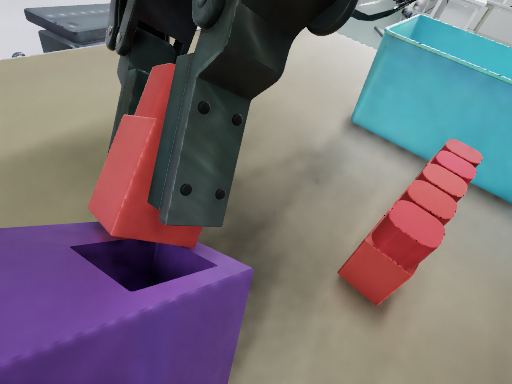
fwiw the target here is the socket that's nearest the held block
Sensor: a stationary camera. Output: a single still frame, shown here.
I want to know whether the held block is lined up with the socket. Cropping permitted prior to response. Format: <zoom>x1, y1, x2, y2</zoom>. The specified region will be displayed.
<zoom>0, 104, 280, 384</zoom>
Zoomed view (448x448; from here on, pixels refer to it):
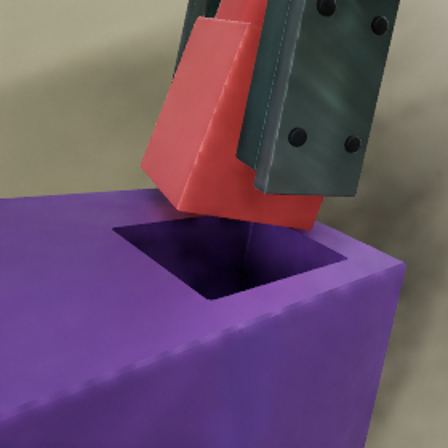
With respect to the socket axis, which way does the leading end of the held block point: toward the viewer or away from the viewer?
Toward
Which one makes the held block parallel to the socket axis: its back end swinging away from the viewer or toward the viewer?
Toward
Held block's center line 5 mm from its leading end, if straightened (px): (229, 178)
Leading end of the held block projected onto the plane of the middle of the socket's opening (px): (223, 212)
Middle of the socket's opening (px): (236, 244)
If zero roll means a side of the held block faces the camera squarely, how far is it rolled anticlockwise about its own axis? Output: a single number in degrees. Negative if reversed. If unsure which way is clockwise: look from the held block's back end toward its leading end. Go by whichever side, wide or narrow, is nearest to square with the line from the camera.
26.1
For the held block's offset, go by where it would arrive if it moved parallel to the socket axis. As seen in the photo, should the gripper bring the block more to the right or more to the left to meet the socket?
It should bring it more to the right.
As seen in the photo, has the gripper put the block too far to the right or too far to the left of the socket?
It has put it too far to the left.
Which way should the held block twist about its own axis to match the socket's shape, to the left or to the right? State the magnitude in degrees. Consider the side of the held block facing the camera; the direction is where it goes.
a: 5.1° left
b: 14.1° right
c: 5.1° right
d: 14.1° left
b
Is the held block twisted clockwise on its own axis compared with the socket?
Yes
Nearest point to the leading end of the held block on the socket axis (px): (239, 228)
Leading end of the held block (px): (225, 198)
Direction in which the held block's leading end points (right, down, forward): [-0.35, 0.94, -0.01]
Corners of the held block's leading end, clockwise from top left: (138, 165), (258, 190), (312, 231), (177, 210)
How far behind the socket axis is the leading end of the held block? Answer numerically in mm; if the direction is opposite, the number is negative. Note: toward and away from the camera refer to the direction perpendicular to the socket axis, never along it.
18.7
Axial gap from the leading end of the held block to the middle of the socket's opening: 3.4 mm
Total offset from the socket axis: 19.1 mm
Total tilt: 10.9°
